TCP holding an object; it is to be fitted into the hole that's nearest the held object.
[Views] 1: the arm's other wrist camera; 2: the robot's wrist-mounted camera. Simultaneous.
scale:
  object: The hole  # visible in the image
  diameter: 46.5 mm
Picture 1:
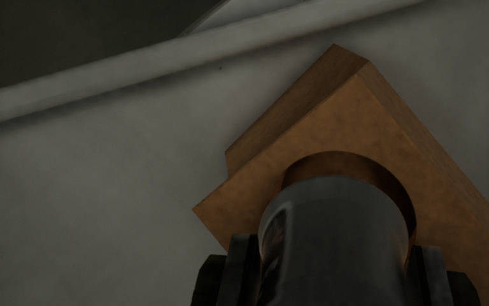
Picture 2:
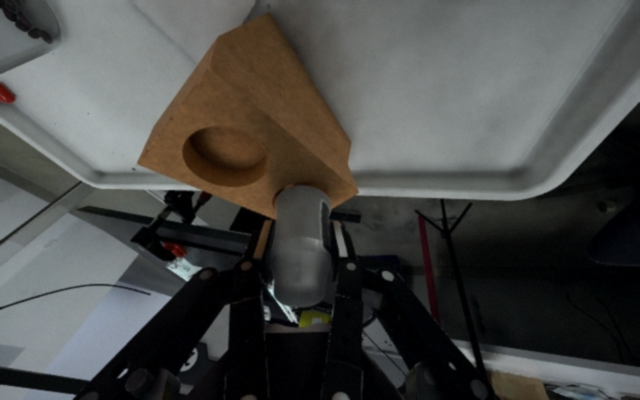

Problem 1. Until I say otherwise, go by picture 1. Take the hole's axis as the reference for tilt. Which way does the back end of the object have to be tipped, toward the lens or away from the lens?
Toward the lens

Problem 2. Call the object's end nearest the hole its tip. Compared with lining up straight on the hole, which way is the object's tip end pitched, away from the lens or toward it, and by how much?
Toward the lens, 5°

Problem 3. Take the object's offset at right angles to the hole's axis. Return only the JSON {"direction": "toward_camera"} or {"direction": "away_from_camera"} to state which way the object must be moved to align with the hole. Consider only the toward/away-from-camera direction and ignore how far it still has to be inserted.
{"direction": "toward_camera"}

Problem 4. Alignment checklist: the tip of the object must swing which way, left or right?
right

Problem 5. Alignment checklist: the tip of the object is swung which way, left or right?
left

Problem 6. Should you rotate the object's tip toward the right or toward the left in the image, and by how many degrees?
Toward the right, 13°
